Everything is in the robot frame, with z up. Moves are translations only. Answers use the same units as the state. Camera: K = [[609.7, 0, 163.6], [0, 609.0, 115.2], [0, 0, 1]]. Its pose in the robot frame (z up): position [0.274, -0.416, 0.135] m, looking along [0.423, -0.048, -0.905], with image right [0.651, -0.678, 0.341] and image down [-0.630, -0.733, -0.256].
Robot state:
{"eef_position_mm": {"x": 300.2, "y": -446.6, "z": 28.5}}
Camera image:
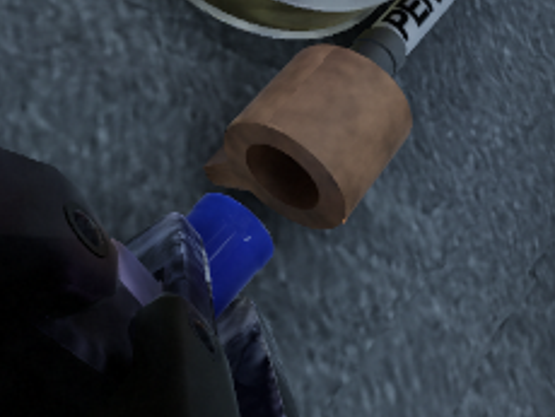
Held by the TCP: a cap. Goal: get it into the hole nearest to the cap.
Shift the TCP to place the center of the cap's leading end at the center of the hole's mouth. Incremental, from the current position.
{"x": 14.5, "y": -0.8, "z": -1.5}
